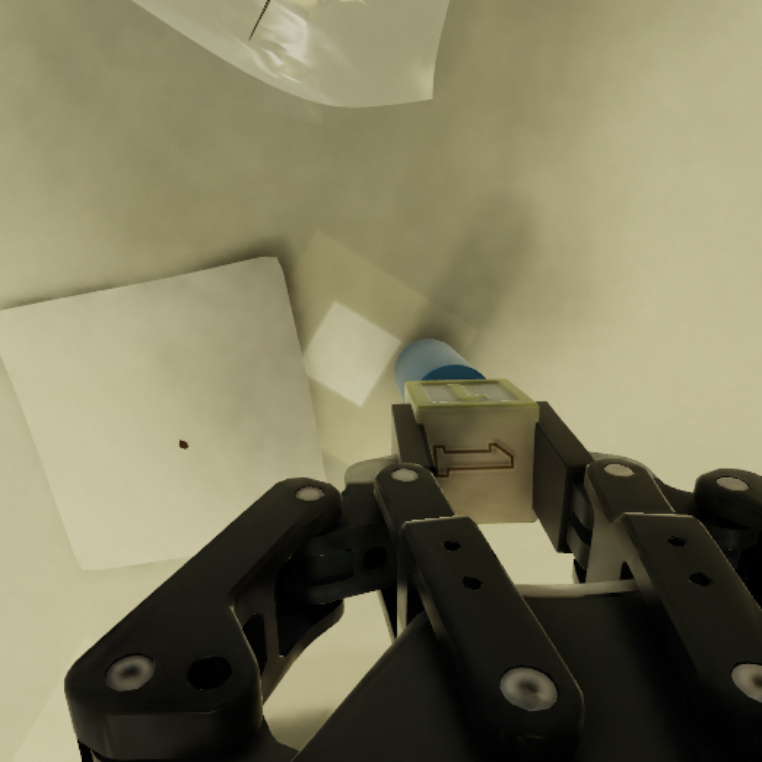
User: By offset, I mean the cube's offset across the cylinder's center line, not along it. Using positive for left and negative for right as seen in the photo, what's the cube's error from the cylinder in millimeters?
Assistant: +5.5 mm
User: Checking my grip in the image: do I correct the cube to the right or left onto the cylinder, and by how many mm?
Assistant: Right, 5.5 mm
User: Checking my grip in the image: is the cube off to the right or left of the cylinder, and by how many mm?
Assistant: Left, 5.5 mm
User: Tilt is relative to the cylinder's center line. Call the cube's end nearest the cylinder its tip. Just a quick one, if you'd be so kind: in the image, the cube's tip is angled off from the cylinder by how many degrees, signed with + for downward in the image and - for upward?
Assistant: +2°
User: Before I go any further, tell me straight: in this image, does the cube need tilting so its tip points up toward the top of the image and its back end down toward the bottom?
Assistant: Yes
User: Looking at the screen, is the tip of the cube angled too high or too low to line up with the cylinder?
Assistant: Too low
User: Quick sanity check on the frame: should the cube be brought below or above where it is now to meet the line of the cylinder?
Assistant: Below
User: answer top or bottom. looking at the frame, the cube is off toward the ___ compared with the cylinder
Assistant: top
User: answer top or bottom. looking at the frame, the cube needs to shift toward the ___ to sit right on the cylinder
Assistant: bottom
